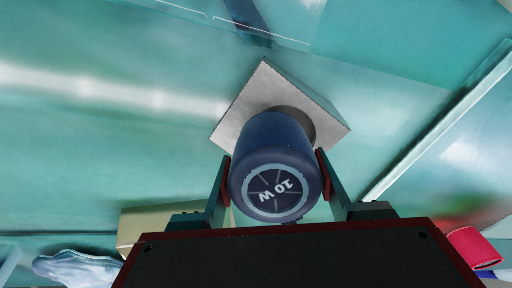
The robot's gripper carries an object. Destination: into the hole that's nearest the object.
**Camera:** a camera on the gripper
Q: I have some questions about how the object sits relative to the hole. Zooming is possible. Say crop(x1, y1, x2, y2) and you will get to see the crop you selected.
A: crop(210, 90, 340, 220)
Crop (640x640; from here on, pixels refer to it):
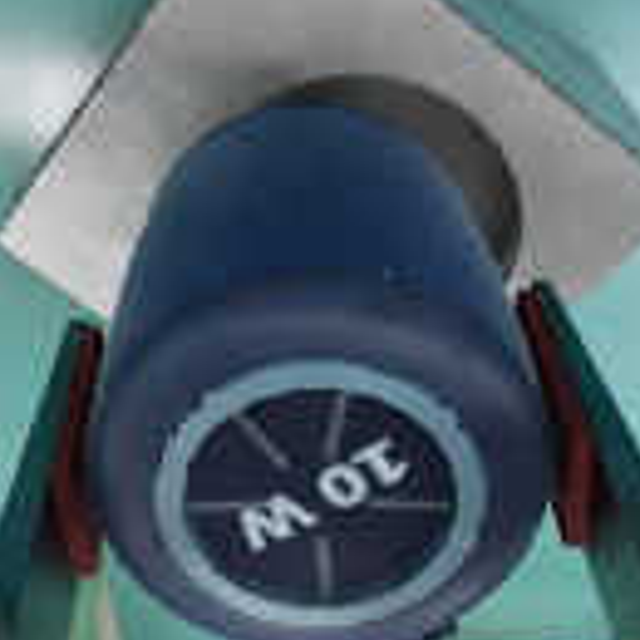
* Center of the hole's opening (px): (358, 229)
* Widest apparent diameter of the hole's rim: 320 px
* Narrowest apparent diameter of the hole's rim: 288 px
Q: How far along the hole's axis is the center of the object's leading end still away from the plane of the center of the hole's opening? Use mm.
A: Can't tell exactly from this far: about 0 to 25 mm. A closer look would settle it.
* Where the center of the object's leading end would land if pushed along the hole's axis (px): (311, 229)
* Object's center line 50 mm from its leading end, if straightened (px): (273, 372)
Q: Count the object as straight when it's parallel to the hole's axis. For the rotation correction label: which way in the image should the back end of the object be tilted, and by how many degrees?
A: Left, 7.7°
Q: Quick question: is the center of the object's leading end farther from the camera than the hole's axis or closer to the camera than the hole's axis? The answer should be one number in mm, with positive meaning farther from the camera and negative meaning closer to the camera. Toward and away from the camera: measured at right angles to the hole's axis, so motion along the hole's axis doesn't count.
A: 2
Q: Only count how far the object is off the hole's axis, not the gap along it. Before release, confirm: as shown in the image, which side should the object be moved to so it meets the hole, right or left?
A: Right
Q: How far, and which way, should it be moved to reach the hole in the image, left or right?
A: 11 mm right
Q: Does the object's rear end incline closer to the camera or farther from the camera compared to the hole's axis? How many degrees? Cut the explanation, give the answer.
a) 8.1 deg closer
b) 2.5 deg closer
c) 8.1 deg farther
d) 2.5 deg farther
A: b
